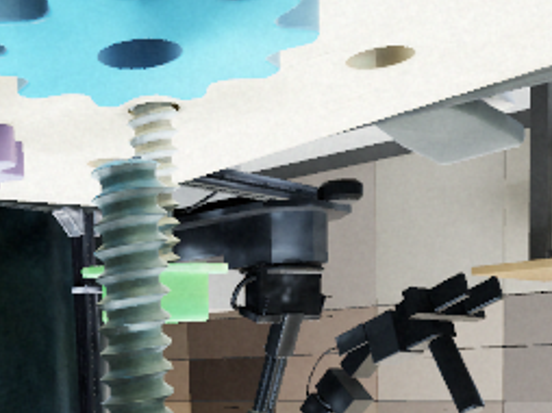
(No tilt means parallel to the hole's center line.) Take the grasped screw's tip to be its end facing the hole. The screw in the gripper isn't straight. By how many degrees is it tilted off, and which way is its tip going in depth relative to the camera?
4°, tip toward the camera
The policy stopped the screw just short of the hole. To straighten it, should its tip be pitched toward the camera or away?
Its tip should be pitched away from the camera.
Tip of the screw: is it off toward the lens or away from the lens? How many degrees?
Toward the lens, 4°
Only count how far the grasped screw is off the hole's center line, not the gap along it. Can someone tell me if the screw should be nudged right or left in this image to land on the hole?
It should be nudged right.
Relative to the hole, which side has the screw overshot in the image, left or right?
Left
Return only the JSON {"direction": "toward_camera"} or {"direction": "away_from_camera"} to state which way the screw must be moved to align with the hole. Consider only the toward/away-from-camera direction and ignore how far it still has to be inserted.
{"direction": "away_from_camera"}
